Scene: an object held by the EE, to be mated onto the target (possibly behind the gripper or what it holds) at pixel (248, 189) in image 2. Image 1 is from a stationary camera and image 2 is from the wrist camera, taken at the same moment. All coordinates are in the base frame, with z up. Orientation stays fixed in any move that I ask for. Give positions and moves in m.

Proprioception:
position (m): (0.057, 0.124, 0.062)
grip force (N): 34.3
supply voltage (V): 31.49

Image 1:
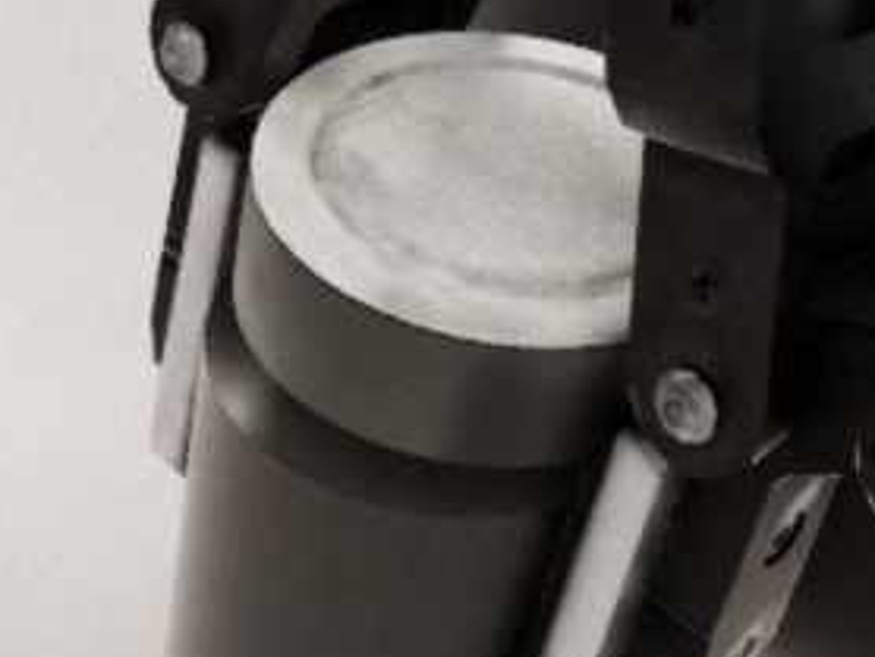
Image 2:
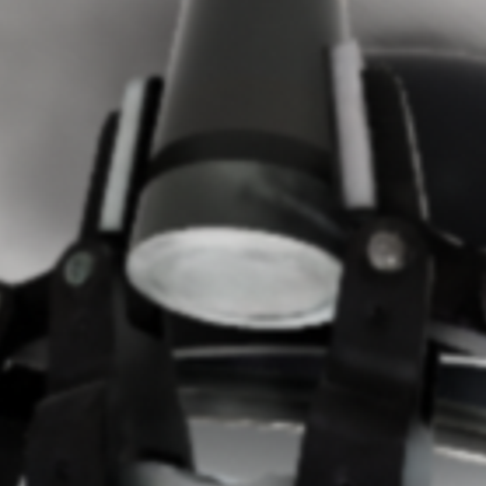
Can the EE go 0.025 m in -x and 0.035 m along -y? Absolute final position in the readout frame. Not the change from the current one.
(0.032, 0.089, 0.062)
